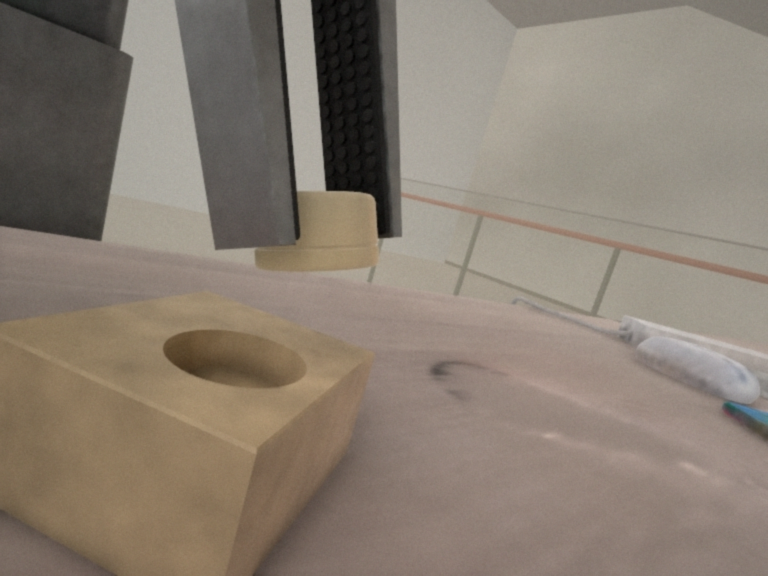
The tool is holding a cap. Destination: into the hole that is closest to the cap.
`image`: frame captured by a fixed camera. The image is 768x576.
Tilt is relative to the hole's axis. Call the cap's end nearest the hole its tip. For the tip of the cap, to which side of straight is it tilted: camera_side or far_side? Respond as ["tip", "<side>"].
["tip", "camera_side"]

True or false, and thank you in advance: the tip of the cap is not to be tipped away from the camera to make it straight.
False

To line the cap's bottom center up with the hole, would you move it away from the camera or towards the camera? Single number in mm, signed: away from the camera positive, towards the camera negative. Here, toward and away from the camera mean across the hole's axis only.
-12.2
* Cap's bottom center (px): [318, 265]
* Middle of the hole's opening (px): [238, 355]
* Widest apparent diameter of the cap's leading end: 123 px
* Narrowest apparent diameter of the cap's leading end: 11 px
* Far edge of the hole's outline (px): [248, 333]
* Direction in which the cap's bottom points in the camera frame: [0.01, 0.99, 0.14]
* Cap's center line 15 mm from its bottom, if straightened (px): [333, 206]
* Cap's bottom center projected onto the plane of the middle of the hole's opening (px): [296, 348]
